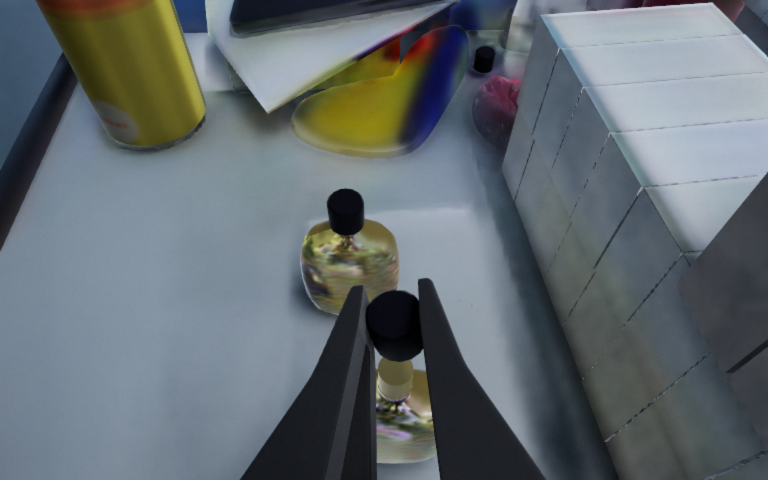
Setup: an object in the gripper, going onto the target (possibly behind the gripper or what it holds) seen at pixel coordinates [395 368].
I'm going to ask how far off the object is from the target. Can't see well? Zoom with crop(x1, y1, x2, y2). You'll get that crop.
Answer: crop(320, 270, 480, 430)
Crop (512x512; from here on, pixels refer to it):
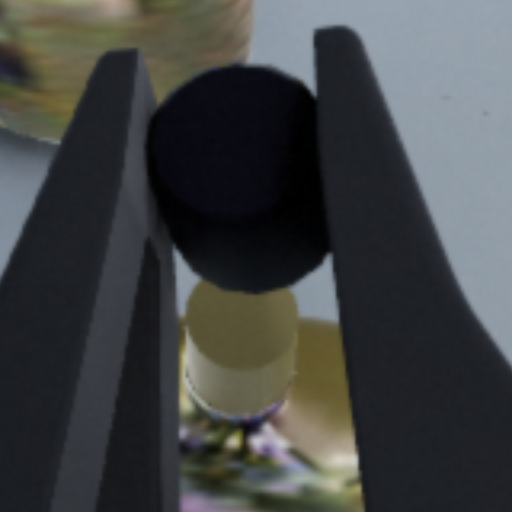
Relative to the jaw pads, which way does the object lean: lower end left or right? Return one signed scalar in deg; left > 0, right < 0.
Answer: 0
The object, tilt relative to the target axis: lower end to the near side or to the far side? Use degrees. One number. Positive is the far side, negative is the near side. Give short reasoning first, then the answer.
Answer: Lower end at (256, 212)
10 mm back along its center line: (241, 160)
If it were straight, that would be at (259, 154)
The difference has a component of 6.0 px to the near side
At about 10.94 px/mm, that's 6.0 / 10.94 = 0.5 mm
Its top leans asin(0.5 / 10) = 3° that way, so its lower end points to the far side
Answer: 3
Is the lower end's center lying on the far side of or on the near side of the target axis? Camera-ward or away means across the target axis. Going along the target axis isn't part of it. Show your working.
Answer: Lower end at (256, 212), target at (242, 315)
Gap along the axis ≈ 29.5 mm
Pushed straight on, it lands at (249, 349)
Its miss has a component of 33.8 px to the near side
Scale that way ≈ 9.45 px/mm
Offset = 33.8 / 9.45 = 3.6 mm
Answer: Near side
